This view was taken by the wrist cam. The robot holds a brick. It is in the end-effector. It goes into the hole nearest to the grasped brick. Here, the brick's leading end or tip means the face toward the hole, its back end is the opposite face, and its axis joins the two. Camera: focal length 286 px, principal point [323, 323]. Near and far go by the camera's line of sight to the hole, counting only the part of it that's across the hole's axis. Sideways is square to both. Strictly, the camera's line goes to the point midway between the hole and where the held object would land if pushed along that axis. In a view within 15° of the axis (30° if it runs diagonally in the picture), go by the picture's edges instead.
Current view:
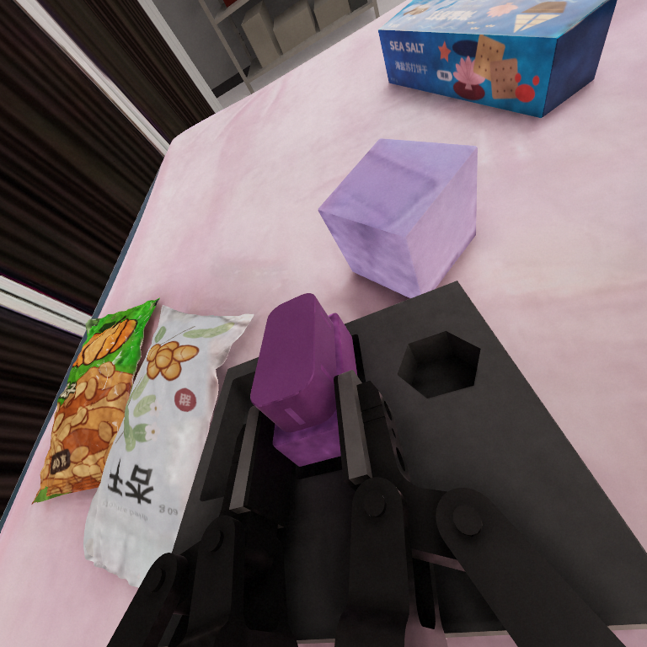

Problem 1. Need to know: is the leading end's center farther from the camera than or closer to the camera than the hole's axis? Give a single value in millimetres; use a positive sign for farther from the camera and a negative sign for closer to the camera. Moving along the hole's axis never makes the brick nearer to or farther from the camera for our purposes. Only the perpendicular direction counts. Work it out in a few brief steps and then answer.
Leading end at [328, 391], hole at [331, 395]
Gap along the axis ≈ 1.5 mm
Pushed straight in, it lands at [330, 393]
Its miss has a component of 2.6 px farther from the camera
Scale that way ≈ 1.63 px/mm
Offset = 2.6 / 1.63 = 1.6 mm
Answer: 1.6
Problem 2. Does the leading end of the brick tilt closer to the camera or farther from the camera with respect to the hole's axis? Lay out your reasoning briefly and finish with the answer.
If it were straight, the brick would be seen about 43° from end-on
It's seen about 44° from end-on
Its back end leans 44 - 43 = 1° farther from the camera, so its leading end points closer to the camera
Answer: closer
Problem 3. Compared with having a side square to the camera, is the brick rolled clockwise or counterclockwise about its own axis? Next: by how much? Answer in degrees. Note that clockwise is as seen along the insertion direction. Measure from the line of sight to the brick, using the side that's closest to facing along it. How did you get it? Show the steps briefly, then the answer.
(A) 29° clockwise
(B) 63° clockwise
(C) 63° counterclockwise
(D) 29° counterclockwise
Across its leading end, its midline runs from [300, 400] to [358, 381]
Square to the camera, that would run from [303, 412] to [352, 370]
So it's rolled about 29° clockwise
Answer: A
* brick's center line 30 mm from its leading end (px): [295, 350]
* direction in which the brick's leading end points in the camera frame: [0.46, 0.68, 0.56]
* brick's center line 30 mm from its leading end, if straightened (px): [295, 351]
